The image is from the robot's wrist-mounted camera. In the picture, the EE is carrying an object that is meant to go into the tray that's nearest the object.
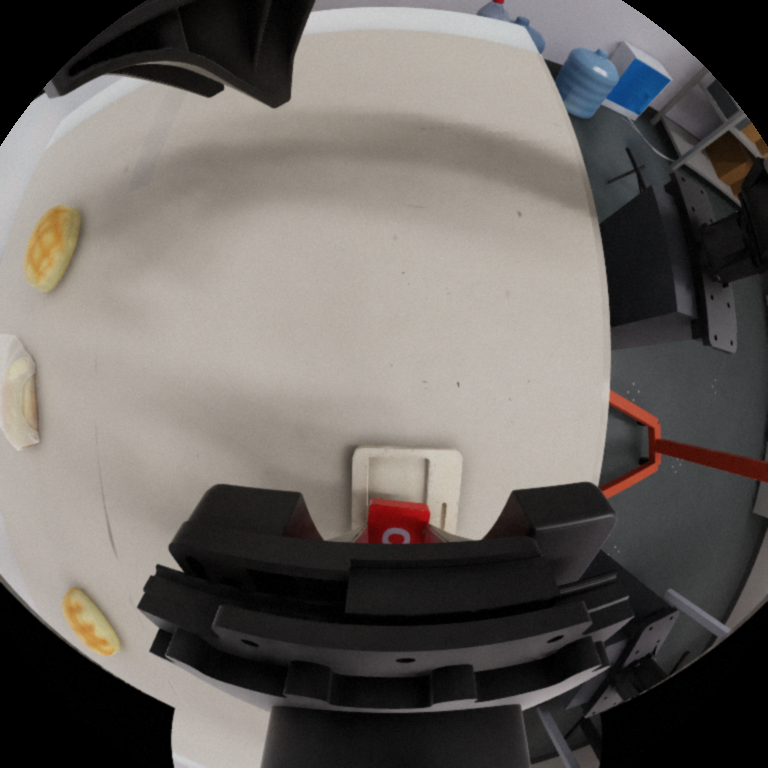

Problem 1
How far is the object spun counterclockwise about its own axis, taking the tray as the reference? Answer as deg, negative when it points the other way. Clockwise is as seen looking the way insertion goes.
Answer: -5

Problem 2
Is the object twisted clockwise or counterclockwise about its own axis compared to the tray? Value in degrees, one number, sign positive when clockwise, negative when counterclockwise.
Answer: 5

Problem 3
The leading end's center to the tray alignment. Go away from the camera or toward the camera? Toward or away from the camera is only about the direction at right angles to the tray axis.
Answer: Toward

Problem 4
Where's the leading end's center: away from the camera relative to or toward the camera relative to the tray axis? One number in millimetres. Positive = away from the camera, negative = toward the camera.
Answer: 2.7

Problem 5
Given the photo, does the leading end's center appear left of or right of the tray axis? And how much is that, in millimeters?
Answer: 0.4 mm left

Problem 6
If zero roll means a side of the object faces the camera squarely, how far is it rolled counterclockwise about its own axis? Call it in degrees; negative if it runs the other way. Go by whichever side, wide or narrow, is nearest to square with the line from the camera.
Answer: -9

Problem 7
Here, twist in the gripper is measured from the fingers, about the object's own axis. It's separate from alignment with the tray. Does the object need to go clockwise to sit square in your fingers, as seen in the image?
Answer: No

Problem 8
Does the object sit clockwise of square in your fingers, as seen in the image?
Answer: Yes
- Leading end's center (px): x=396, y=526
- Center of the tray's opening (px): x=396, y=514
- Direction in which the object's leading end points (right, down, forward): [0.03, -0.01, 1.00]
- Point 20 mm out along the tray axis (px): x=397, y=530
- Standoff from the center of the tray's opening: 10.2 mm
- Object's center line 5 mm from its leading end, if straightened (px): x=396, y=530
